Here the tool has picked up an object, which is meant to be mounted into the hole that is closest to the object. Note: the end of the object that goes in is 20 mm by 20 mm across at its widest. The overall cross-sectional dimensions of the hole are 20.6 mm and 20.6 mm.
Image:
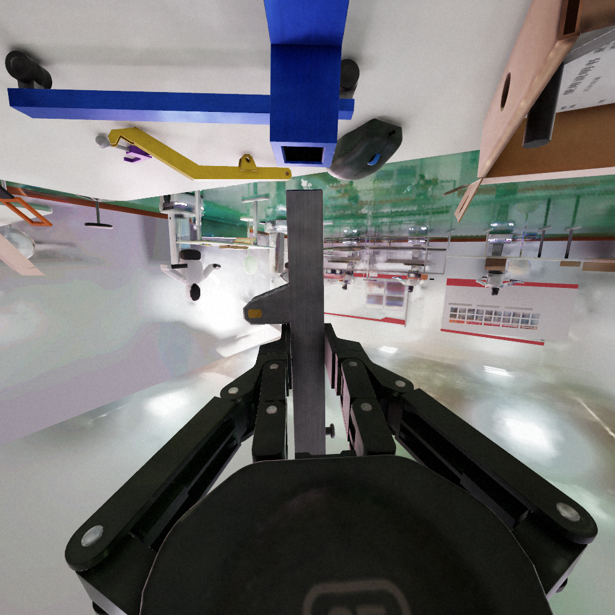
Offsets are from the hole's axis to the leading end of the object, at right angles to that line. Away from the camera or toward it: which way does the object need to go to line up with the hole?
toward

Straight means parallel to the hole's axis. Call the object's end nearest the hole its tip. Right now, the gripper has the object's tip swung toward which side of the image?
Left

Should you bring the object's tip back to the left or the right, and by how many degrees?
The right, 3°
